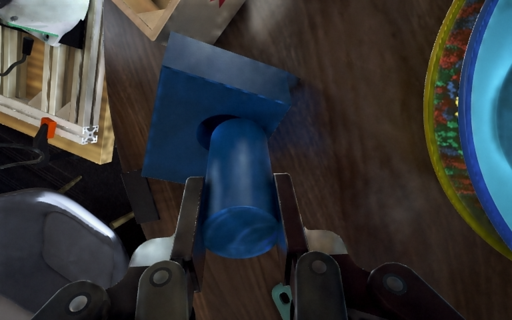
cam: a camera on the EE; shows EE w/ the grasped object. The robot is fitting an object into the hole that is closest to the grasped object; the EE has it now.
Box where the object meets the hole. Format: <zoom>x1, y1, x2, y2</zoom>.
<zoom>150, 70, 390, 310</zoom>
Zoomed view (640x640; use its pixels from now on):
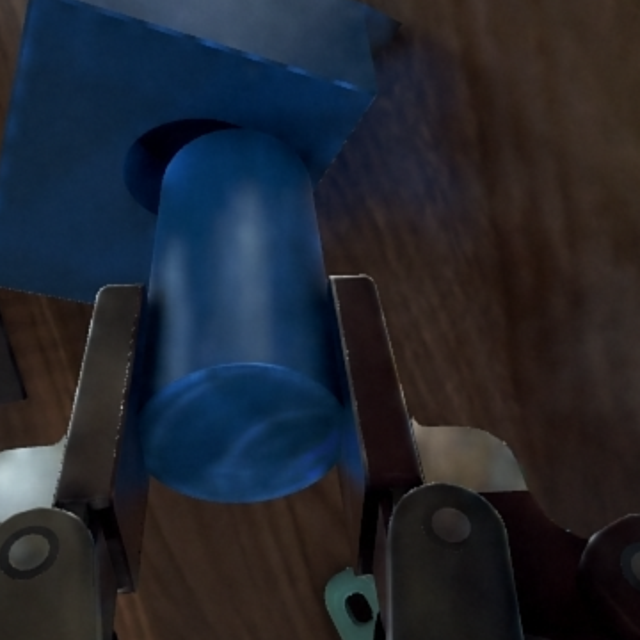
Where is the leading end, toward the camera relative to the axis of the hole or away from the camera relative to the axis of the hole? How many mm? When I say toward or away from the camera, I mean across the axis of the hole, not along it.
away, 0.3 mm
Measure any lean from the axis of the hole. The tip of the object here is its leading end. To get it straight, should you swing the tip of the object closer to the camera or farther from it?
closer
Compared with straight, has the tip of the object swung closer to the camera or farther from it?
farther
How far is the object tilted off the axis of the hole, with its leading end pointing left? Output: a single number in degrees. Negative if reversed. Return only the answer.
0
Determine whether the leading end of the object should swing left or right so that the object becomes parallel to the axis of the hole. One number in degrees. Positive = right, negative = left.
0
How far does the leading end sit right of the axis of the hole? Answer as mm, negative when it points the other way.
+7.0
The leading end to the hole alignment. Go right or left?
left
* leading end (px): [236, 193]
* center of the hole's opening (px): [201, 176]
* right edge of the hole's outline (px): [279, 177]
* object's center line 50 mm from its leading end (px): [241, 385]
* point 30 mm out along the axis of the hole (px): [198, 301]
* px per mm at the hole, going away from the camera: 3.5
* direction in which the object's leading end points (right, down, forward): [-0.06, -0.61, 0.79]
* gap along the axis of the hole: 4.1 mm
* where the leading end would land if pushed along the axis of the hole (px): [236, 178]
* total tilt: 14°
